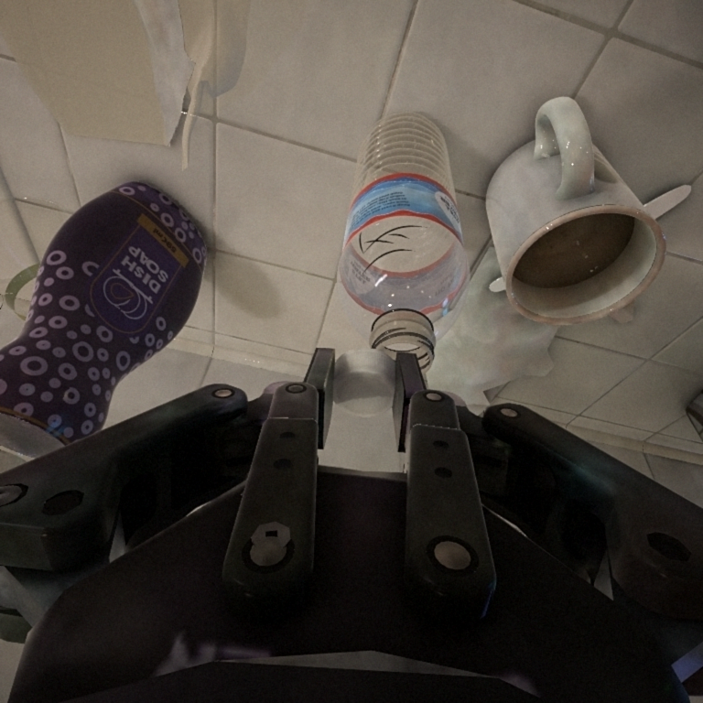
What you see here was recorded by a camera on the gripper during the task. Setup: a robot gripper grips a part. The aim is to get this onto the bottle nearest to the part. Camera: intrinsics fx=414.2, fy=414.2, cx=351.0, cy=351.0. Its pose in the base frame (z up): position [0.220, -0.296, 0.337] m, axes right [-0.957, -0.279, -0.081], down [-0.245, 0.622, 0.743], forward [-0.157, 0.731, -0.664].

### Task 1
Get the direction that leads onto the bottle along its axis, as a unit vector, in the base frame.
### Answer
[0.00, 0.00, -1.00]
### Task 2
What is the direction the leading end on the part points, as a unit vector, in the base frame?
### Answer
[-0.03, 0.13, -0.99]
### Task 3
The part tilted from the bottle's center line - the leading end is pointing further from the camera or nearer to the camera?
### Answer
Further
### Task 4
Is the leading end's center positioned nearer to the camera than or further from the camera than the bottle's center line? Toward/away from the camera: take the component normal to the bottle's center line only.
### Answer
Further
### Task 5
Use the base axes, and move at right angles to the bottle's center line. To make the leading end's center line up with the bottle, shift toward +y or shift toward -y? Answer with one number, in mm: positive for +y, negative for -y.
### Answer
-5.8
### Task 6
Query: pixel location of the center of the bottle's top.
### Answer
[402, 362]
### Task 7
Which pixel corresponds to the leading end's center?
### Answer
[365, 372]
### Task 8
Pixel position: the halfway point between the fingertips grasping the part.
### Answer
[365, 373]
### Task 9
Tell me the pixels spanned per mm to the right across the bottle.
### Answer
2.5
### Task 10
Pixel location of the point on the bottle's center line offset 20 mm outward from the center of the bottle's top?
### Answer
[402, 403]
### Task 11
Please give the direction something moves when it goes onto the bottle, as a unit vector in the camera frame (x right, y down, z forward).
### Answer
[0.08, -0.74, 0.66]
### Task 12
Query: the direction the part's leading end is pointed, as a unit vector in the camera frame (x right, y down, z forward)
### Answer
[0.08, -0.65, 0.76]
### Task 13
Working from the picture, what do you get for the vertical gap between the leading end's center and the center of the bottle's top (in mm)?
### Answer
4.9 mm
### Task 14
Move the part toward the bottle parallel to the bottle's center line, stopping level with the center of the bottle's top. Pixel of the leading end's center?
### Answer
[366, 363]
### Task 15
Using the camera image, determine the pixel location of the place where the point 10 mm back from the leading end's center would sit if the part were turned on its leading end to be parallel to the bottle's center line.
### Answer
[364, 393]
